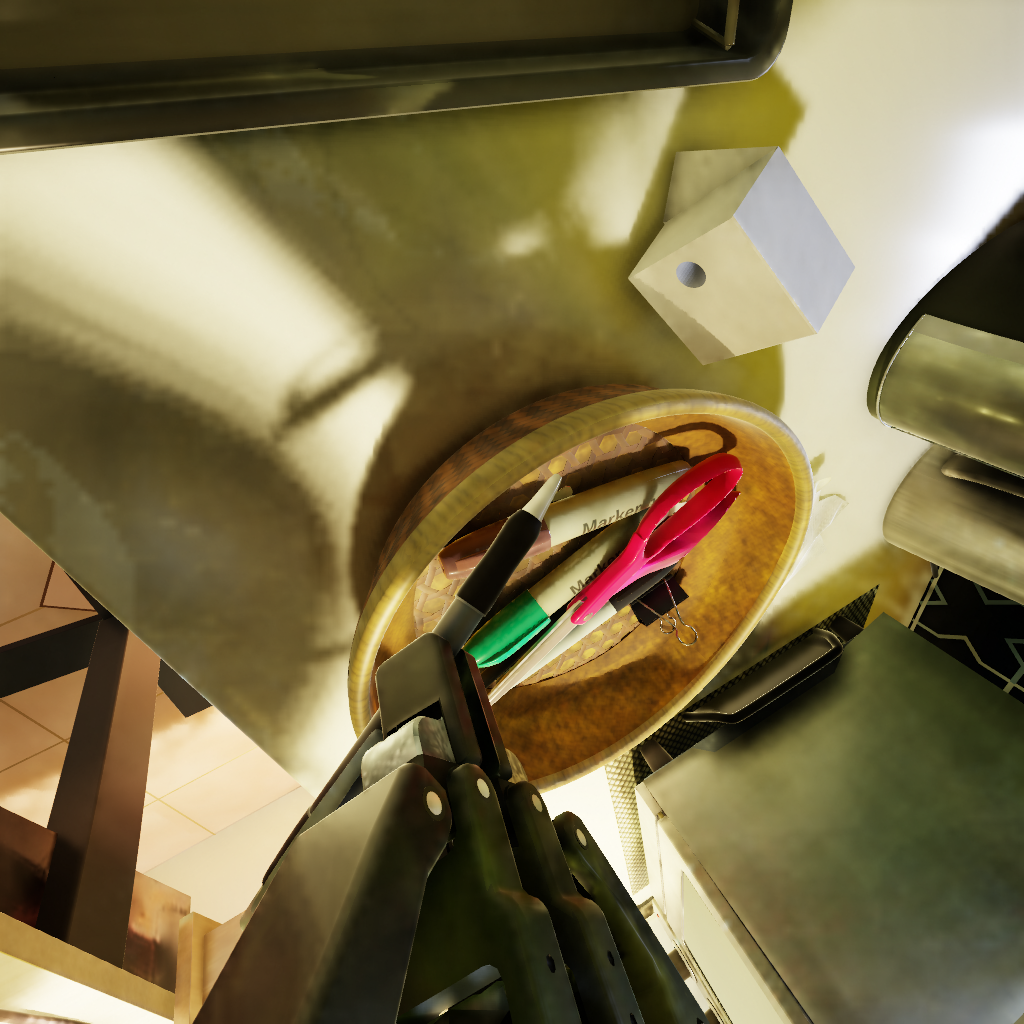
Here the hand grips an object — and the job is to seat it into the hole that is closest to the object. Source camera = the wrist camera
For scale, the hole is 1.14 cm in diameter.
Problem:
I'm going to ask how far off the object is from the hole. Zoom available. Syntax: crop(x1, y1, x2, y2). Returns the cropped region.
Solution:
crop(450, 150, 890, 590)
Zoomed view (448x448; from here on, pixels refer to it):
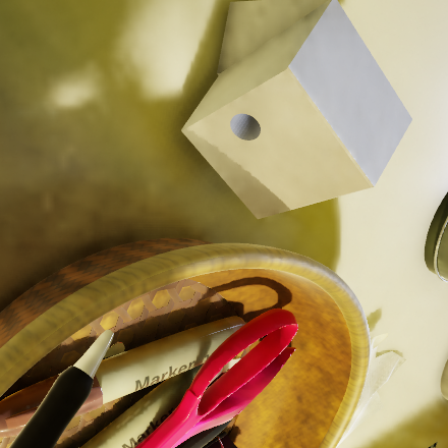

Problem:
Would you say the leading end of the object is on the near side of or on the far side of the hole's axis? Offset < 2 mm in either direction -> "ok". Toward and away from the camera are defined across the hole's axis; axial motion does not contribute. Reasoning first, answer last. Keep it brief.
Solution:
Leading end at (110, 331), hole at (245, 127)
Gap along the axis ≈ 92.8 mm
Pushed straight in, it lands at (252, 115)
Its miss has a component of 13.8 px to the near side
Scale that way ≈ 2.26 px/mm
Offset = 13.8 / 2.26 = 6.1 mm
So: Near side

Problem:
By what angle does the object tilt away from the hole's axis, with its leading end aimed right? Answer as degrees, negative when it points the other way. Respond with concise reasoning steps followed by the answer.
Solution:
Leading end at (110, 331)
30 mm back along its center line: (56, 411)
If it were straight, that would be at (57, 412)
The difference has a component of 1.8 px left
At about 3.38 px/mm, that's 1.8 / 3.38 = 0.5 mm
Its rear end leans asin(0.5 / 30) = 1° that way, so its leading end points right
So: 1

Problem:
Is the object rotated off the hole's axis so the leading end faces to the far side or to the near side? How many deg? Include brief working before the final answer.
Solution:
If it were straight, the object would be seen about 72° from end-on
It's seen about 72° from end-on
Its rear end leans 72 - 72 = 0°
So: 0°

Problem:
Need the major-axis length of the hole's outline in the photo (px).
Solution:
32

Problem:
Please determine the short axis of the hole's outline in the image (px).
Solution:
25

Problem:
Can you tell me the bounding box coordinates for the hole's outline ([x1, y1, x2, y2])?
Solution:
[230, 113, 260, 140]

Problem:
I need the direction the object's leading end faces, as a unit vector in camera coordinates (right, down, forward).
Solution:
[0.56, -0.80, 0.21]

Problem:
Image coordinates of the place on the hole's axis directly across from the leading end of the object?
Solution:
(107, 336)
